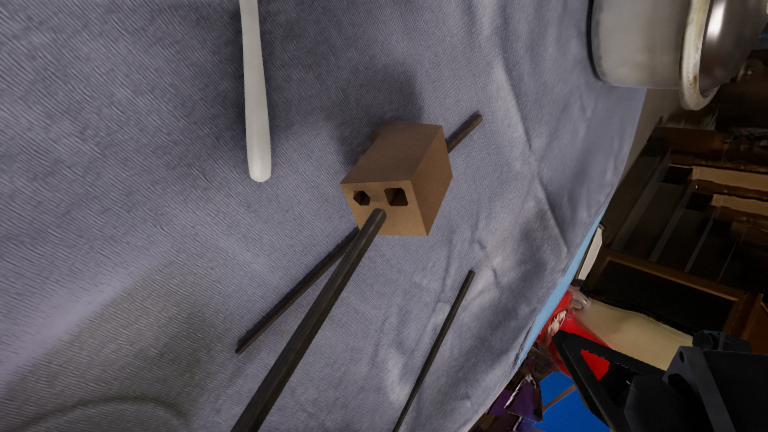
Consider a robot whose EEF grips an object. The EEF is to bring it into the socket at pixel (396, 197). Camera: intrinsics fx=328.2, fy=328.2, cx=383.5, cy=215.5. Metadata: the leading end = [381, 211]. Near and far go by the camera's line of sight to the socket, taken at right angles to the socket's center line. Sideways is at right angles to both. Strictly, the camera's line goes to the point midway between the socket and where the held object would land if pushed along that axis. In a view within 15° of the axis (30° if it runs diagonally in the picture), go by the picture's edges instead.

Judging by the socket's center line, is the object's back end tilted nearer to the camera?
no
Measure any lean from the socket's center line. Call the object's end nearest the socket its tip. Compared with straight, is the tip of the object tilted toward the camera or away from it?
The tip is tilted 7.6° toward the camera.
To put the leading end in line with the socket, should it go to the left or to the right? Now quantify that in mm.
right, 2 mm
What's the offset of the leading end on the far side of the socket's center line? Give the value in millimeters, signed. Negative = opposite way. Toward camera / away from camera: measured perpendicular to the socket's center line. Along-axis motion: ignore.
7
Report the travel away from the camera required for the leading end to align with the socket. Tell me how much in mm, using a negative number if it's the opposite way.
-7
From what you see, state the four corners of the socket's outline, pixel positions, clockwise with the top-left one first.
[383, 188], [403, 187], [409, 206], [389, 206]
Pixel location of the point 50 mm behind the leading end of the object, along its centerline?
[328, 297]
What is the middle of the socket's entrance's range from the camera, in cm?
15.9 cm
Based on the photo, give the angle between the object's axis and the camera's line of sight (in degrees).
53.4°
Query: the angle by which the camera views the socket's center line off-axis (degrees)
42.4°
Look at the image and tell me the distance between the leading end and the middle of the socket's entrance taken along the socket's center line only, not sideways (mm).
6 mm
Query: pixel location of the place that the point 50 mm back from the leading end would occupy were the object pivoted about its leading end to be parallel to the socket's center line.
[332, 291]
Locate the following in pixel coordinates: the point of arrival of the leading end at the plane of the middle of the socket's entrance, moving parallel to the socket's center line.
[386, 203]
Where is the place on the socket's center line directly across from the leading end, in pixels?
[391, 205]
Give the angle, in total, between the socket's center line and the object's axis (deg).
7.6°
